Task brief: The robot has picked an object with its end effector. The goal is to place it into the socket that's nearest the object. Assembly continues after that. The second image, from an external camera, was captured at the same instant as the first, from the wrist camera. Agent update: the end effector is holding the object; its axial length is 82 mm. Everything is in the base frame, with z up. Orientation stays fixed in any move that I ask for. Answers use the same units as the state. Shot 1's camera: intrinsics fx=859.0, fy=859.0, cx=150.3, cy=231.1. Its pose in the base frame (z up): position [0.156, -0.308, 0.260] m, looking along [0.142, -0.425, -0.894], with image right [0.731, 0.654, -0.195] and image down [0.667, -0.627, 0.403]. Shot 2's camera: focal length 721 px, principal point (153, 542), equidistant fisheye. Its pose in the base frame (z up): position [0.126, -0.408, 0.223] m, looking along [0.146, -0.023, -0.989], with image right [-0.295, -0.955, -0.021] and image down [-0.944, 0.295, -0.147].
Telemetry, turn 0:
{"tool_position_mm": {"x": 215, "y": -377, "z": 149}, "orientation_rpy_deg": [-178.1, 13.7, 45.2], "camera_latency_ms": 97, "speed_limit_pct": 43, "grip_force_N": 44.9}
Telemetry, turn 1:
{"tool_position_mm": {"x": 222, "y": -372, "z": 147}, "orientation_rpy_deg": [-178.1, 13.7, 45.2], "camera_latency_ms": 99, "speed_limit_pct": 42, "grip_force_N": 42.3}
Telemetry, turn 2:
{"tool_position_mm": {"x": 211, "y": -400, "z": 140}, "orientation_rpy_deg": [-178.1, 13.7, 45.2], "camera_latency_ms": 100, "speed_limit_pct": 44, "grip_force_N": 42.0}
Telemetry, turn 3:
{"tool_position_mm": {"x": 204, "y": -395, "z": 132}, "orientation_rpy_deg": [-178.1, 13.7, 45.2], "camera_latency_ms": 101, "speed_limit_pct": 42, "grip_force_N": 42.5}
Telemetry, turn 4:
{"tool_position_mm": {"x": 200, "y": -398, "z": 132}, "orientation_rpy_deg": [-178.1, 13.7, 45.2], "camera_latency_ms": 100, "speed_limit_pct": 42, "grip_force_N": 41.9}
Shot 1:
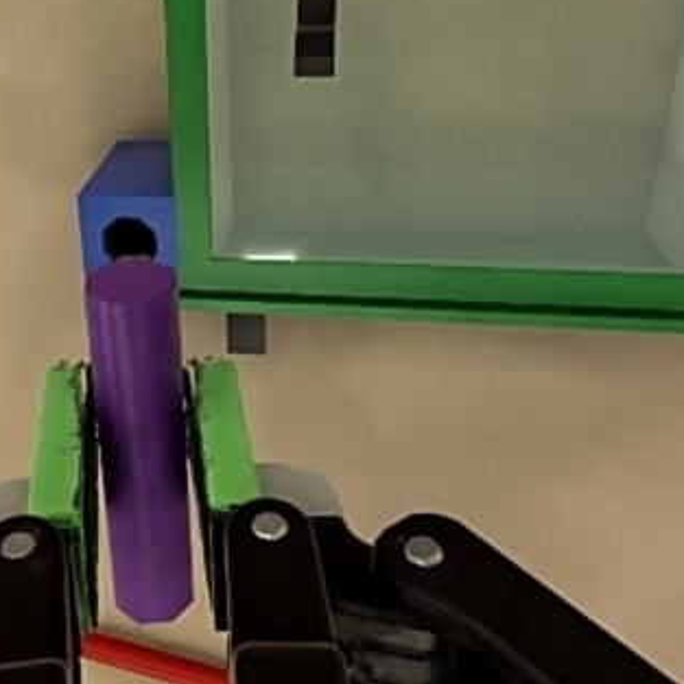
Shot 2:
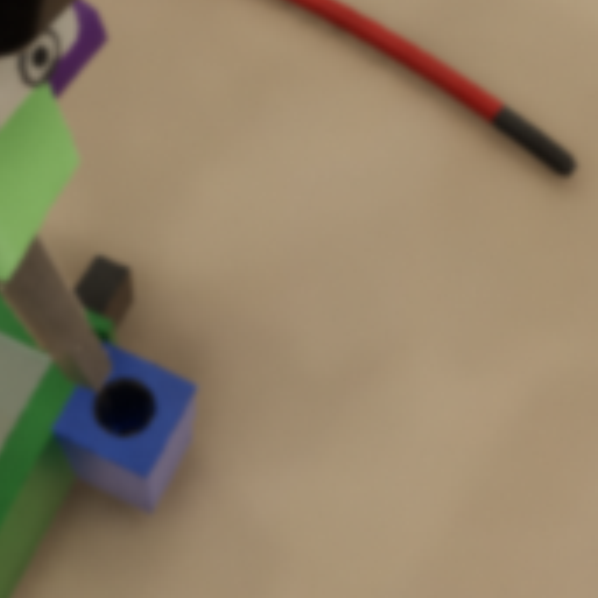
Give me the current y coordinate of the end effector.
-398

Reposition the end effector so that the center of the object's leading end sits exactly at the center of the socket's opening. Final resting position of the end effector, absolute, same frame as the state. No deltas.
{"x": 198, "y": -403, "z": 114}
